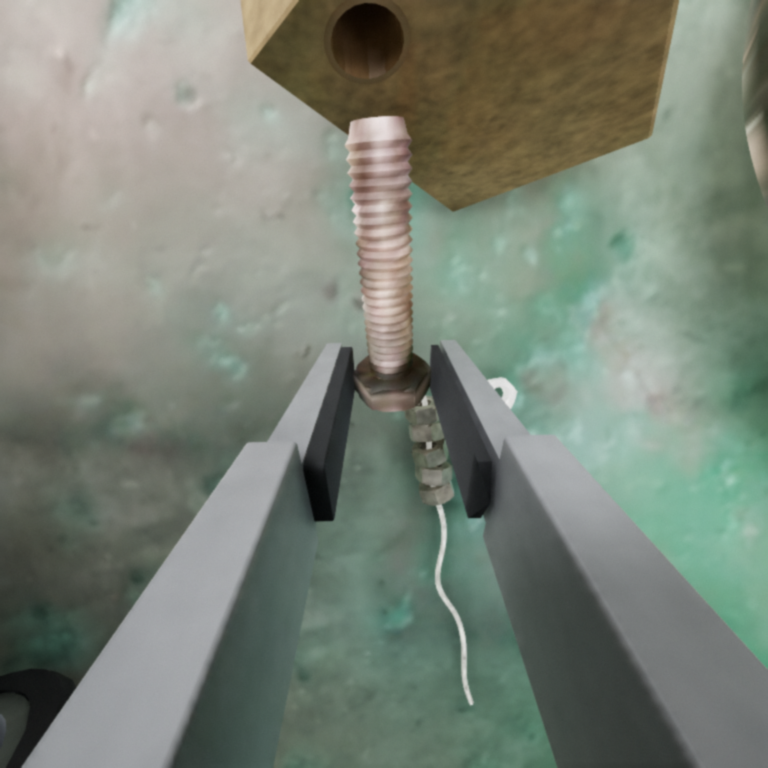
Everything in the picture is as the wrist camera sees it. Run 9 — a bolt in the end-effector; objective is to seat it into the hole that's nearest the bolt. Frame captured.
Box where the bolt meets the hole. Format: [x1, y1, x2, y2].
[160, 0, 620, 460]
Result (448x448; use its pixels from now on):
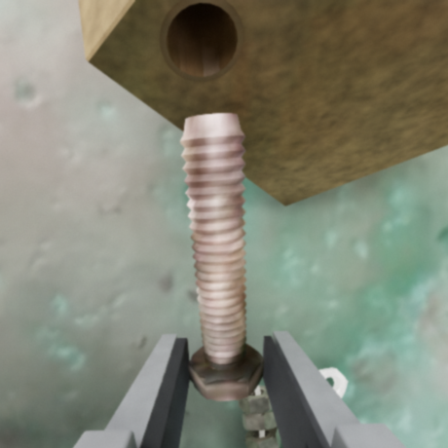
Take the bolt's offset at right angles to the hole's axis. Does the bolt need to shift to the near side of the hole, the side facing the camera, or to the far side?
far
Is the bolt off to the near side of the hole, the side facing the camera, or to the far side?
near
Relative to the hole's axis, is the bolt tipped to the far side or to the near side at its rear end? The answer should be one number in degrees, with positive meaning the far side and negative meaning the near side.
30
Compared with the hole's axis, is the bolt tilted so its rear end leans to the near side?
no
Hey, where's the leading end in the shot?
(211, 117)
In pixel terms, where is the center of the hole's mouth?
(202, 44)
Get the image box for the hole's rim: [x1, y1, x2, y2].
[166, 2, 237, 76]
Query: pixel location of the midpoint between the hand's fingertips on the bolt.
(225, 355)
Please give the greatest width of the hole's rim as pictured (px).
74
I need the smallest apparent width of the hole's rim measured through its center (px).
70
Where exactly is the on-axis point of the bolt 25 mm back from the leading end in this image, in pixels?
(219, 266)
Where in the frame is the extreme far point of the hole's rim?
(204, 76)
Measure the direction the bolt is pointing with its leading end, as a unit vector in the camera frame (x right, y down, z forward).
[-0.06, -0.80, -0.60]
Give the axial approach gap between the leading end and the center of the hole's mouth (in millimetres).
14
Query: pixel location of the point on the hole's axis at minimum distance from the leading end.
(209, 132)
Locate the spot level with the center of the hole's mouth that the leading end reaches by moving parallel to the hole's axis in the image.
(203, 22)
